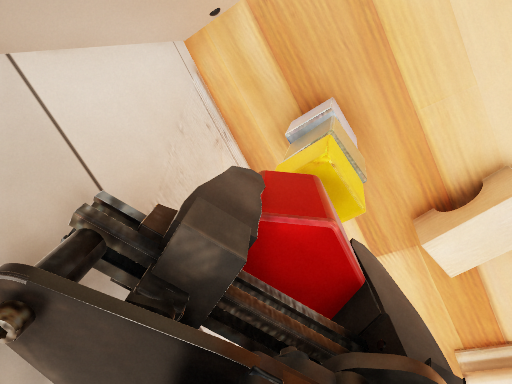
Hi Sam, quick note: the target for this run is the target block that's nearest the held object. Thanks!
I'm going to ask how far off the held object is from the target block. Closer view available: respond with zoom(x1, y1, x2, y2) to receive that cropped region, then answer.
zoom(180, 100, 410, 330)
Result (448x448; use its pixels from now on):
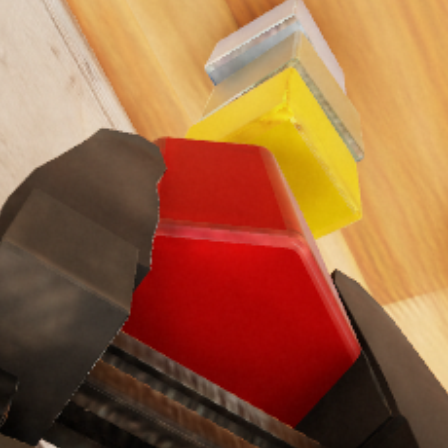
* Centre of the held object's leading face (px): [202, 230]
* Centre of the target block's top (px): [261, 198]
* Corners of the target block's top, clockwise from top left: [163, 177], [288, 105], [364, 220], [238, 278]
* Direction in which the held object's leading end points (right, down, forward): [0.06, -0.34, 0.94]
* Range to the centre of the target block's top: 13.2 cm
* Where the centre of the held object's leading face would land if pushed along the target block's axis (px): [209, 210]
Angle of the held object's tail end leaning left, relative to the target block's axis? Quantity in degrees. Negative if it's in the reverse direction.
-9
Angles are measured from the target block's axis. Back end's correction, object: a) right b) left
b
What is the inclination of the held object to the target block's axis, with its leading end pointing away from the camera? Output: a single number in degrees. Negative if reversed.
8
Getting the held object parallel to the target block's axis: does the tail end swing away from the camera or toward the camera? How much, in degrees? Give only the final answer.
Away, 8°
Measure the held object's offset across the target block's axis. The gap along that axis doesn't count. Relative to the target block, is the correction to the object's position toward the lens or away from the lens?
Toward the lens
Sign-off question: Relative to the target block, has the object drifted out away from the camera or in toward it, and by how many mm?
Out away from the camera, 6 mm
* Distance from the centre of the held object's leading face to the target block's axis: 11 mm
